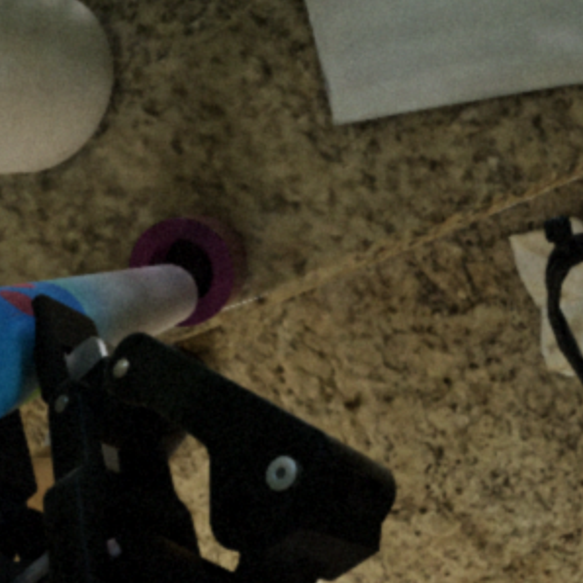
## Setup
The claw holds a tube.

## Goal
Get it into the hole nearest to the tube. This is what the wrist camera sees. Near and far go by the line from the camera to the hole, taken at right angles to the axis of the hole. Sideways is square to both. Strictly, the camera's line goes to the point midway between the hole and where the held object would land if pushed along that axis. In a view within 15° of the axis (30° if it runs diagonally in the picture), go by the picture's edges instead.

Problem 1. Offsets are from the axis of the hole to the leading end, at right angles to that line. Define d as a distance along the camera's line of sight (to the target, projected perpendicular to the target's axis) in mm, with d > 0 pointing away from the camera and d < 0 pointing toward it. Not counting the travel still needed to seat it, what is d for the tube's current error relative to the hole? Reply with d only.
8
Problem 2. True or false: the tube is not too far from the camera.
False
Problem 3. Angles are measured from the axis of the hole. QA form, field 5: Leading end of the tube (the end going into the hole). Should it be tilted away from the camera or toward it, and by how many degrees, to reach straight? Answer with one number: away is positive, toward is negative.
-5°
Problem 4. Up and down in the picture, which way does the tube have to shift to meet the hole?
Up
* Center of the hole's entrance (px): [179, 273]
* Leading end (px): [169, 294]
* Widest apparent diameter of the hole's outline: 69 px
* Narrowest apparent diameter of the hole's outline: 65 px
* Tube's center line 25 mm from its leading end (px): [157, 298]
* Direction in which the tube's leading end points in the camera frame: [0.28, -0.15, 0.95]
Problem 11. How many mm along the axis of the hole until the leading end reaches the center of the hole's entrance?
Hard to tell at this size: roughly 0 to 19 mm. A closer look would settle it.
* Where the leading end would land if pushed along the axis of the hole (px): [175, 291]
